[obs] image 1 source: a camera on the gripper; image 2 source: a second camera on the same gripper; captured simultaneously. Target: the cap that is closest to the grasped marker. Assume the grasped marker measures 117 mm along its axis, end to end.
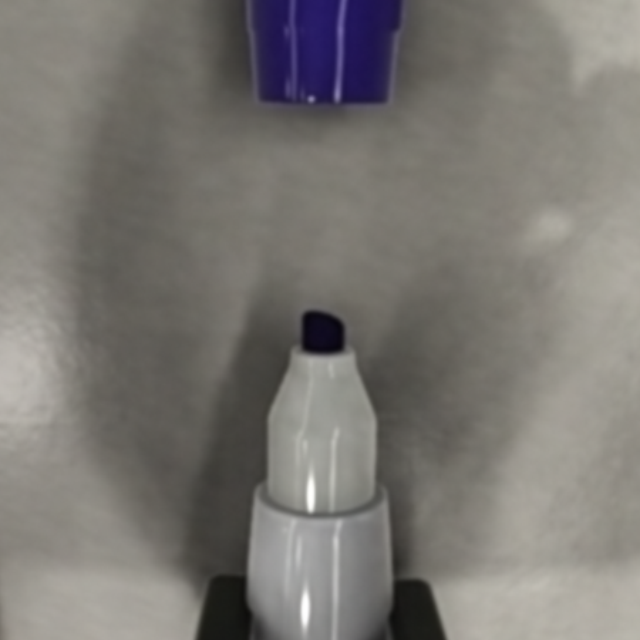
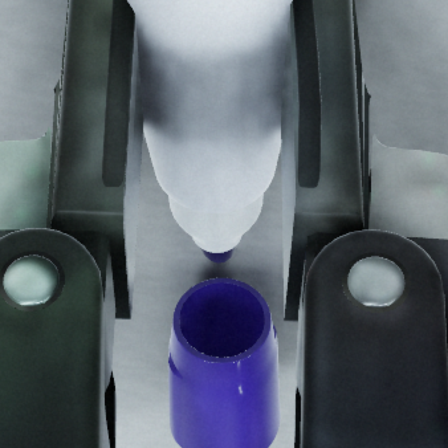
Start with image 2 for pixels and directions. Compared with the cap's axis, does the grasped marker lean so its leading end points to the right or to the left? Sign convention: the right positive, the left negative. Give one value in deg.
0
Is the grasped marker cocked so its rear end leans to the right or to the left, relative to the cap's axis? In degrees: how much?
0 degrees
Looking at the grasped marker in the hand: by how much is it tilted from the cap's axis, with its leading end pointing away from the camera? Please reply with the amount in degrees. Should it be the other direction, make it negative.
4
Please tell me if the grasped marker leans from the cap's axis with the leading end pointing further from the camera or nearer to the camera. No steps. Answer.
Further
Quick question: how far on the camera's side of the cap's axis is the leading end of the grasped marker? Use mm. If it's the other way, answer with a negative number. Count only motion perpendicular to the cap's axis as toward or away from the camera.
3.2
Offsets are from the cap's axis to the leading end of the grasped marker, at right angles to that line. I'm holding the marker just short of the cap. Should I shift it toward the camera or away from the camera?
I should shift it away from the camera.
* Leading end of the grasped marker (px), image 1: (319, 308)
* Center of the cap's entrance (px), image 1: (323, 103)
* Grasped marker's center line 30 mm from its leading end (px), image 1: (316, 558)
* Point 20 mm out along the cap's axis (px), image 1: (321, 284)
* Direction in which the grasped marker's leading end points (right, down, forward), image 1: [0.01, -1.00, -0.09]
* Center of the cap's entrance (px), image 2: (221, 319)
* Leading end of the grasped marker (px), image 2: (220, 254)
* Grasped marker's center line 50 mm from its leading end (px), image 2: (214, 26)
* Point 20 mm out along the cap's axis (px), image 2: (219, 242)
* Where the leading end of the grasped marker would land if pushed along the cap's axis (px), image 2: (223, 338)
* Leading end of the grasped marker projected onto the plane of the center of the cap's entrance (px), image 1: (321, 103)
